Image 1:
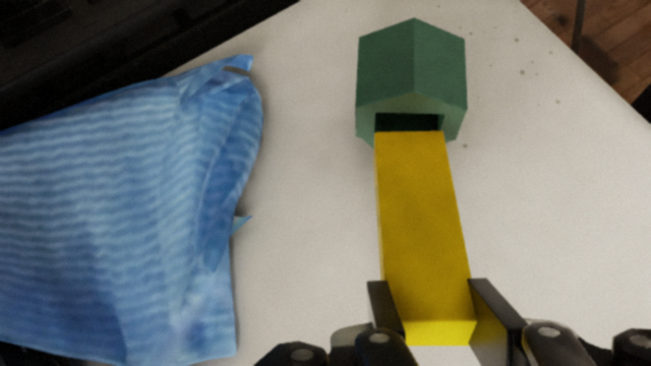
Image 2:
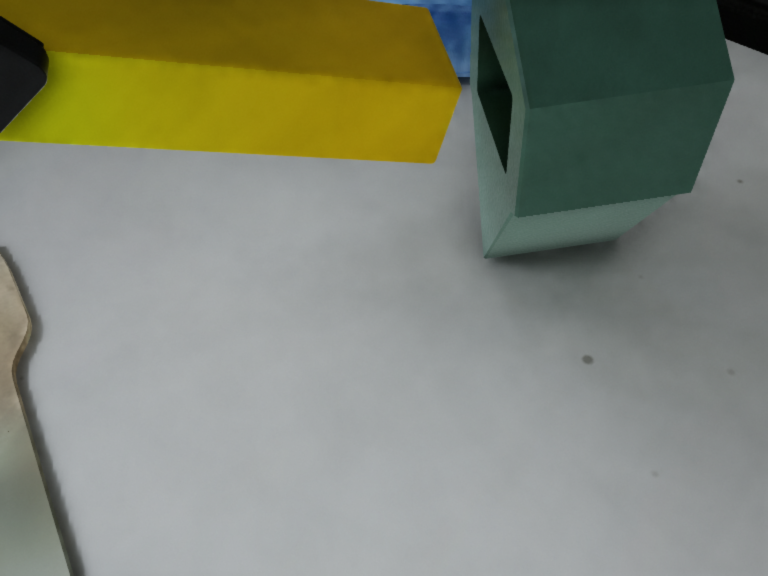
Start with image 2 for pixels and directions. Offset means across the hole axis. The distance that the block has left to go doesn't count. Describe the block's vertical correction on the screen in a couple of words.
Move it down
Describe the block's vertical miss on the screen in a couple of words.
Too far up
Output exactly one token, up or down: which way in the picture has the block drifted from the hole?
up
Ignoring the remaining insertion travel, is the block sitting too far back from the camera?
No.
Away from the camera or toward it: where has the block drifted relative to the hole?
Toward it
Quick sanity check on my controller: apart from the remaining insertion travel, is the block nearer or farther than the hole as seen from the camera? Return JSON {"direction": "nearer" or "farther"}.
{"direction": "nearer"}
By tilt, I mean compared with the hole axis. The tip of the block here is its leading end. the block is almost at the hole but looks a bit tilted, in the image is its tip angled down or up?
its tip is angled down.
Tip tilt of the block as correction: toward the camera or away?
As correction, the tip should be tilted 14.1° toward the camera.
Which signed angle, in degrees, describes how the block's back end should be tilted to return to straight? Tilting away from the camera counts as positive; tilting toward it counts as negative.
+14.1°
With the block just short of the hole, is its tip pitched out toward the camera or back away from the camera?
Back away from the camera
